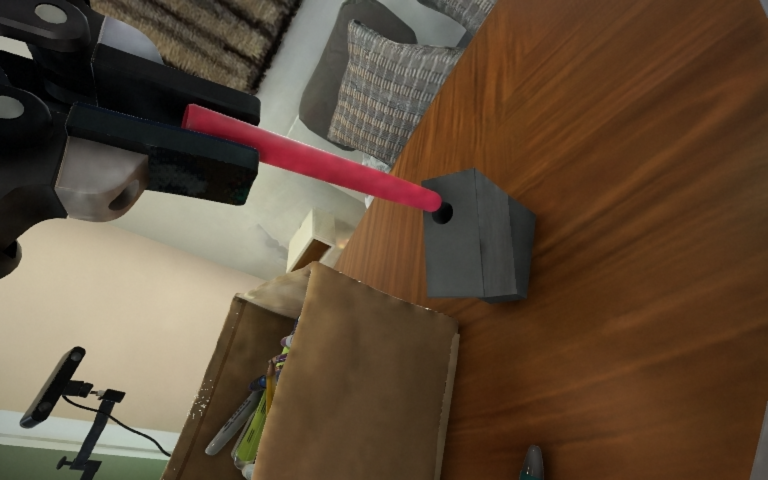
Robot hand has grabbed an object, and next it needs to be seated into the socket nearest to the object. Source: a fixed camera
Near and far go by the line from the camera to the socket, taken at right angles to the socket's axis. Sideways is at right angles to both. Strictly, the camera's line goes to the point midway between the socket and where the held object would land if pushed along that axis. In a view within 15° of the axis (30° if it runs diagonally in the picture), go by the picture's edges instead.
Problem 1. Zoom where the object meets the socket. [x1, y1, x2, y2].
[370, 150, 470, 250]
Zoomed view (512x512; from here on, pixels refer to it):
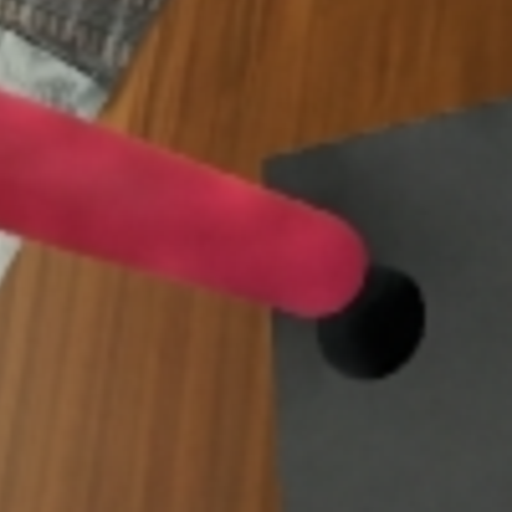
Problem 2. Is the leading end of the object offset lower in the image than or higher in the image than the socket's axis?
Higher
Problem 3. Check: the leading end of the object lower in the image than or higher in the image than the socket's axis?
Higher
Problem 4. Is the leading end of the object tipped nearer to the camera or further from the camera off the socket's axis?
Nearer
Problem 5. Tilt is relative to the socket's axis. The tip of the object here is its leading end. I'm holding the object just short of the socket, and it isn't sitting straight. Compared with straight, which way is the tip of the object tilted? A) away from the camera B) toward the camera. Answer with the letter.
B
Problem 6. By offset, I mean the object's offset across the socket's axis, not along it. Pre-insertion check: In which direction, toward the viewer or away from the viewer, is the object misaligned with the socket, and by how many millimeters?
Away from the viewer, 3 mm
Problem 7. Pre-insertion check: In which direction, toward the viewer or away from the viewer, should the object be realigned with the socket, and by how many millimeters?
Toward the viewer, 3 mm
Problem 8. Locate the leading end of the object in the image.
[338, 272]
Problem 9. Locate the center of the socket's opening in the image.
[369, 321]
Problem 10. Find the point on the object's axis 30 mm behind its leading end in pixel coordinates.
[84, 188]
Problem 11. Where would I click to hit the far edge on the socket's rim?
[321, 301]
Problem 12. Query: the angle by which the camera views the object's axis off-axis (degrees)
41.8°
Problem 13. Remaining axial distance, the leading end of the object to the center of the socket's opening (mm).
3 mm
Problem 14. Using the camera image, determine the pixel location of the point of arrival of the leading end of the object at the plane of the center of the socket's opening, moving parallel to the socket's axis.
[354, 279]
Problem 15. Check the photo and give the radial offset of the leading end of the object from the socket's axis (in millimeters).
4 mm
